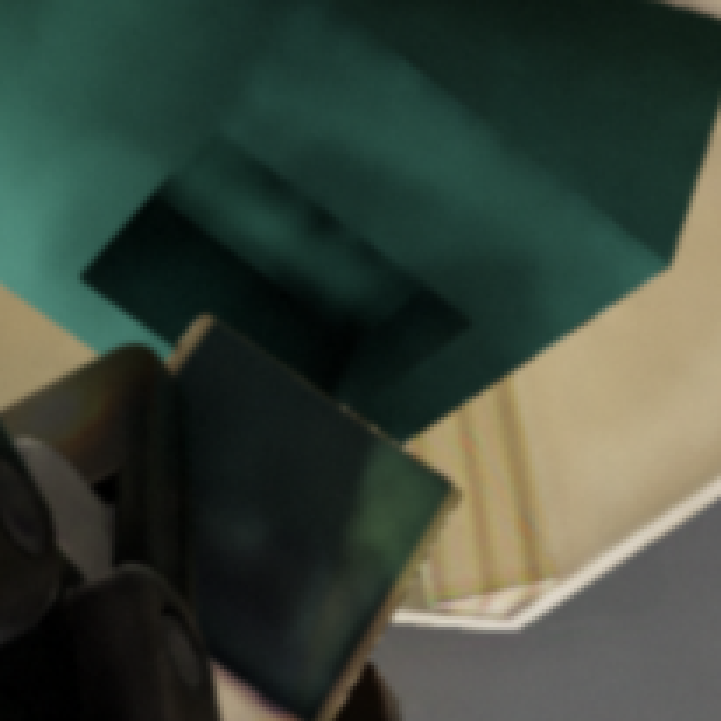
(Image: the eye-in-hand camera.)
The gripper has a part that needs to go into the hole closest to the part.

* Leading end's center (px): (292, 454)
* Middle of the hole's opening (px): (264, 298)
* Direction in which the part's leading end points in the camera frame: [0.52, -0.69, 0.50]
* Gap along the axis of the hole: 15 mm
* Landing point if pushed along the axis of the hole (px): (341, 349)
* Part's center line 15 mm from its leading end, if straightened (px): (235, 574)

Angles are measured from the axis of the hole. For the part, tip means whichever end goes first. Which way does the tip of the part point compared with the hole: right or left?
Right

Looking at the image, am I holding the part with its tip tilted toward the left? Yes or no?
No

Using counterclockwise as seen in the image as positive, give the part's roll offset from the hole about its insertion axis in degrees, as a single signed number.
11.1

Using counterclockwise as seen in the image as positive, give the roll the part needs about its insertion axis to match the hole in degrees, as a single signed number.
-11.1

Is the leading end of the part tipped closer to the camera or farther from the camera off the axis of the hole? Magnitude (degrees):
Closer, 8.1 degrees

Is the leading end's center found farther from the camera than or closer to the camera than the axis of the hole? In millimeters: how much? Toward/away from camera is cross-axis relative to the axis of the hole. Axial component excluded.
Farther, 2 mm

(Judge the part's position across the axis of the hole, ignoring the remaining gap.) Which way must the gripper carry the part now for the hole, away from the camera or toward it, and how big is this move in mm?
Toward the camera, 2 mm.
